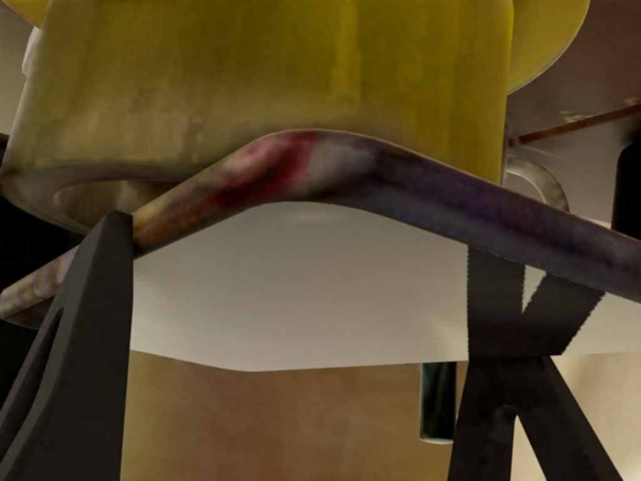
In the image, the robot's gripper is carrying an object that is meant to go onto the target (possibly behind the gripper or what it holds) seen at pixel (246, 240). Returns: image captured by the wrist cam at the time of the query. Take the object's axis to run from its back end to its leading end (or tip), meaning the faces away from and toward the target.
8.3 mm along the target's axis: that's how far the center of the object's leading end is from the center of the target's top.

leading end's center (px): [267, 290]
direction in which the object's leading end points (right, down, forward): [0.14, -0.95, 0.29]
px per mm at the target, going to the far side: 0.9
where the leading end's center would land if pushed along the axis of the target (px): [274, 250]
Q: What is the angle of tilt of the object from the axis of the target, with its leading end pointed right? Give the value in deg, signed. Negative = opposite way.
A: 0
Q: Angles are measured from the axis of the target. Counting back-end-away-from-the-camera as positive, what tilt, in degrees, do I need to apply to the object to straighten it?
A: 5 degrees
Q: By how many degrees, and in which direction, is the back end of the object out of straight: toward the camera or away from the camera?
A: 5°, toward the camera
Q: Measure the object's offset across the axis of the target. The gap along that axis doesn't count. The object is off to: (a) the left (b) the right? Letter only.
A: b
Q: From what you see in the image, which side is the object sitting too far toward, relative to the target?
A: The right
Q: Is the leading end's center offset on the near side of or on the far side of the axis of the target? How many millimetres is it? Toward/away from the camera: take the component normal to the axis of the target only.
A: far side, 5.7 mm
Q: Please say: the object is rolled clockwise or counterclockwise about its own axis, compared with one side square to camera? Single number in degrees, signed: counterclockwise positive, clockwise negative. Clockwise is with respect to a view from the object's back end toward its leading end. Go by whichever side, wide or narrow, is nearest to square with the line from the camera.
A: -27
